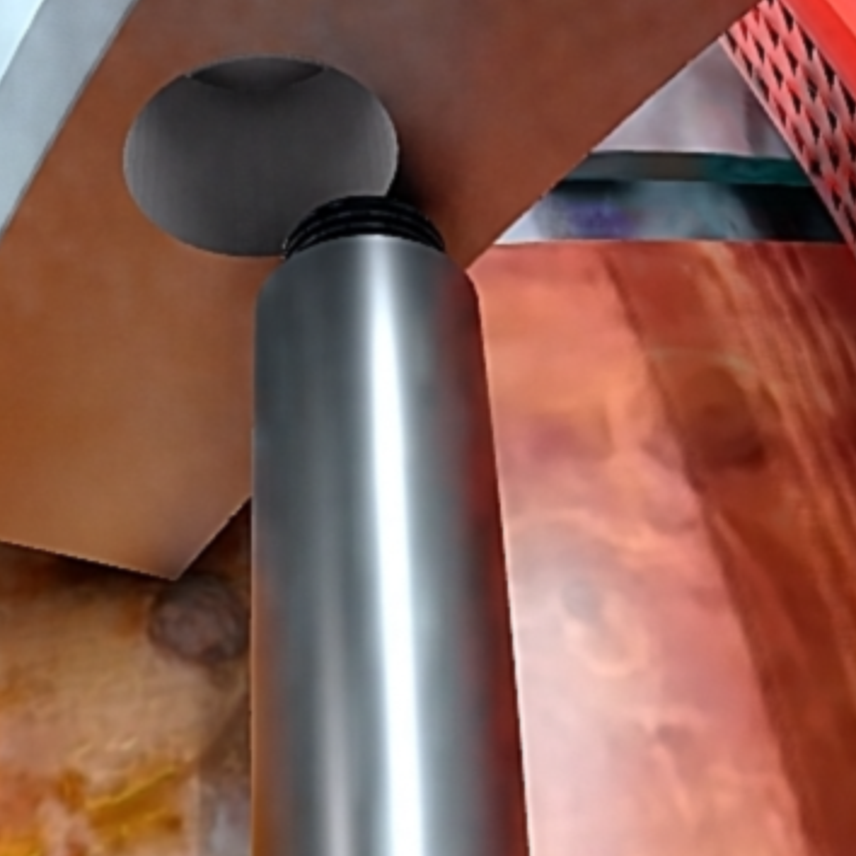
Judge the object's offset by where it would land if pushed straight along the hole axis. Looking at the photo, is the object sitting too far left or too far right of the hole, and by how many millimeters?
Too far right, 11.1 mm
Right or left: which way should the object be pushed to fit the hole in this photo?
It should be pushed to the left.
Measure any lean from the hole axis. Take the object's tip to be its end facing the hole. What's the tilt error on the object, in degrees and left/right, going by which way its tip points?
3° right
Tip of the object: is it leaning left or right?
Right.
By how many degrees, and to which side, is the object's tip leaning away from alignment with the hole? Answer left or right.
3 degrees, right
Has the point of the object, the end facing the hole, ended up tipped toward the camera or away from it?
Toward the camera
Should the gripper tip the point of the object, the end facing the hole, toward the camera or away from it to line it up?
Away from it
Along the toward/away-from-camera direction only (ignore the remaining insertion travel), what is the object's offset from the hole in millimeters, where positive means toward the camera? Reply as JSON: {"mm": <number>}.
{"mm": -12.9}
